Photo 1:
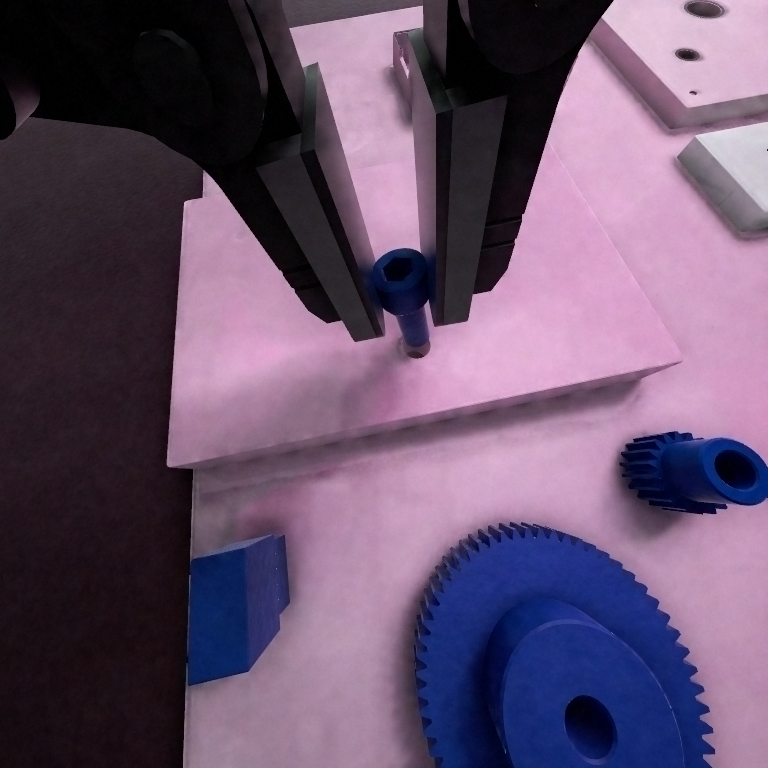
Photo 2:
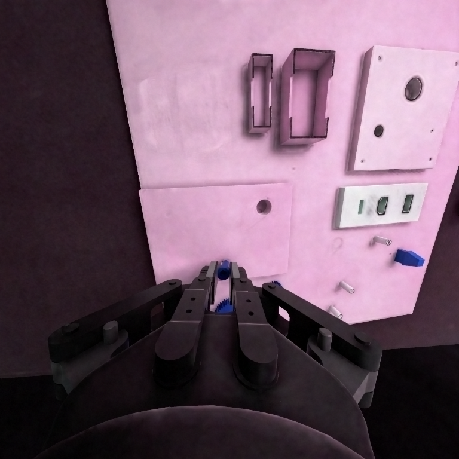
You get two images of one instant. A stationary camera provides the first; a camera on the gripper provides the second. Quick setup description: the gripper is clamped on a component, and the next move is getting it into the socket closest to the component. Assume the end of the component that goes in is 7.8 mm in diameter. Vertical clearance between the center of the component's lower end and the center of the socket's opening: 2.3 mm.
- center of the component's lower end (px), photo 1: [416, 336]
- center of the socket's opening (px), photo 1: [416, 345]
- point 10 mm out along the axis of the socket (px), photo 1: [418, 328]
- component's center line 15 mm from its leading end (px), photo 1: [407, 304]
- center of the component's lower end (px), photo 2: [225, 263]
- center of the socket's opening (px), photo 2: [225, 263]
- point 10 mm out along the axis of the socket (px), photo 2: [226, 268]
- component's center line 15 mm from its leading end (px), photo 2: [224, 268]
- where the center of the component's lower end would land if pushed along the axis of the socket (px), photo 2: [225, 262]
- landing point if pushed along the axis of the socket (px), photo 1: [416, 340]
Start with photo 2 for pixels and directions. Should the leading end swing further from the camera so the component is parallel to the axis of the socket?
no
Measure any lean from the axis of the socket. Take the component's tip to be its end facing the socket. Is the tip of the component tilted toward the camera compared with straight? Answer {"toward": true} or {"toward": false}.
{"toward": false}
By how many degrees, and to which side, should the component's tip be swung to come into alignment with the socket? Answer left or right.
10 degrees, left
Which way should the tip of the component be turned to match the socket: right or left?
Left
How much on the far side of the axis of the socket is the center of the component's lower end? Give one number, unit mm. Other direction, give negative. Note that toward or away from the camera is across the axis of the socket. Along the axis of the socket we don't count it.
-1.6
